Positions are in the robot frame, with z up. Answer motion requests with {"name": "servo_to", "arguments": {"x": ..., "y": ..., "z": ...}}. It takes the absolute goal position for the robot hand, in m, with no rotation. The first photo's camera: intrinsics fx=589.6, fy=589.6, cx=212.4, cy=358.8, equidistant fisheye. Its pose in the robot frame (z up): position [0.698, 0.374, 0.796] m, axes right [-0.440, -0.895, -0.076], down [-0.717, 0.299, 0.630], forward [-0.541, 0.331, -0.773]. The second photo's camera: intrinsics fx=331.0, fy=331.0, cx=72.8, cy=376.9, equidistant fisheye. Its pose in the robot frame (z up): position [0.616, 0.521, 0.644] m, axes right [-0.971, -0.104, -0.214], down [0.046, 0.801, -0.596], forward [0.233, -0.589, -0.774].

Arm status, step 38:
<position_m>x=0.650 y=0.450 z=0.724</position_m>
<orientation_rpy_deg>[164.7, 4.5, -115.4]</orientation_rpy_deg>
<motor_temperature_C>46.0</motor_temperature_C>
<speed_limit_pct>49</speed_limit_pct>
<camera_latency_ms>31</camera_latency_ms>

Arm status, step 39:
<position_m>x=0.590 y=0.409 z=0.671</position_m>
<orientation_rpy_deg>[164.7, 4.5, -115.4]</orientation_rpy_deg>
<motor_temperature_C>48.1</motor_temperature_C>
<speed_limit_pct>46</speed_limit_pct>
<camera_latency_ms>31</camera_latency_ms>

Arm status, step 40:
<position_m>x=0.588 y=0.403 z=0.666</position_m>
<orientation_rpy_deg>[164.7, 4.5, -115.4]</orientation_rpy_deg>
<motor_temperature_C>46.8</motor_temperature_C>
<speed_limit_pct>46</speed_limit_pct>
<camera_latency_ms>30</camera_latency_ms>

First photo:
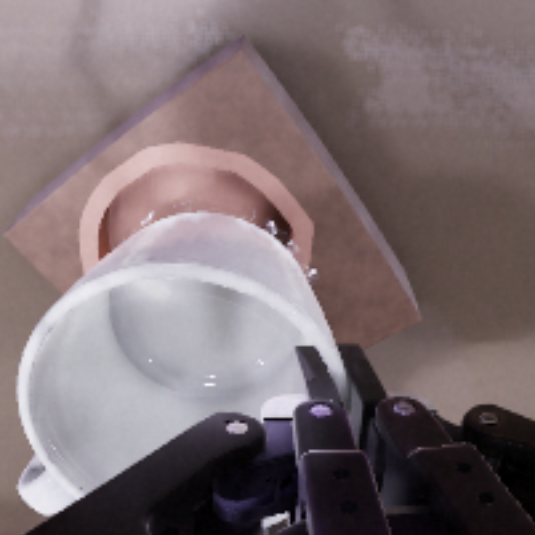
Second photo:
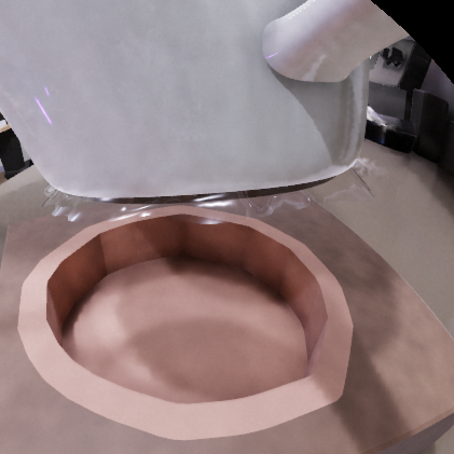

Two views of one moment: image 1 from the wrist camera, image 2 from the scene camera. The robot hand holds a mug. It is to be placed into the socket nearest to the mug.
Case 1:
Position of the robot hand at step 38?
x=0.650 y=0.450 z=0.724
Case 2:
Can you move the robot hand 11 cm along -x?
{"name": "servo_to", "arguments": {"x": 0.478, "y": 0.403, "z": 0.666}}
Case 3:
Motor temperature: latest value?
46.8 C
